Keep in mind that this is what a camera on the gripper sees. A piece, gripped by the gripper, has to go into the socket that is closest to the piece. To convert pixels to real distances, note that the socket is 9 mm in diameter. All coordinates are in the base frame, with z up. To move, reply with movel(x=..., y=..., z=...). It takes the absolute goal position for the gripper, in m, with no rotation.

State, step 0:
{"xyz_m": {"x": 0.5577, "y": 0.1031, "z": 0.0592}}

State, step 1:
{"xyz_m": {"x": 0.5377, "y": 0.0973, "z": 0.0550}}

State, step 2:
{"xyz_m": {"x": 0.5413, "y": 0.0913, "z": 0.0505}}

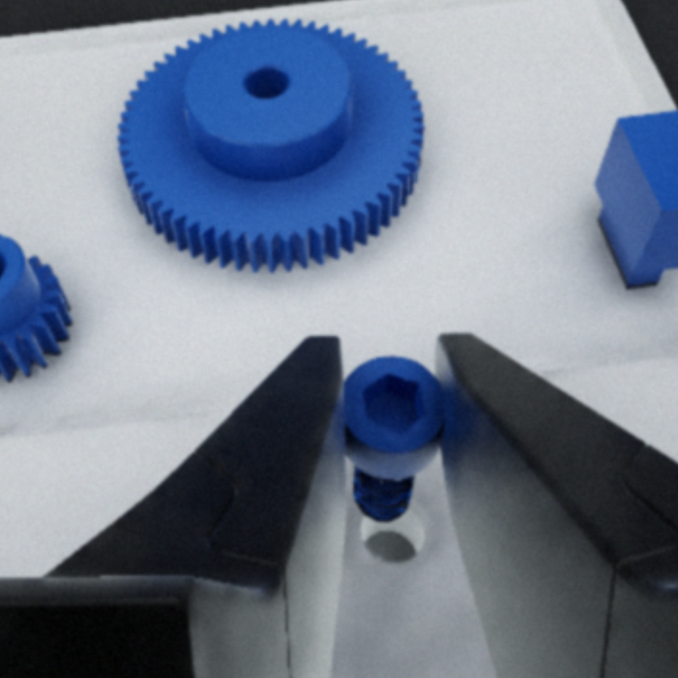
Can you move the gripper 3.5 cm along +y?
movel(x=0.5413, y=0.1263, z=0.0505)

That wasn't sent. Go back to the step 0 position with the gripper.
movel(x=0.5577, y=0.1031, z=0.0592)
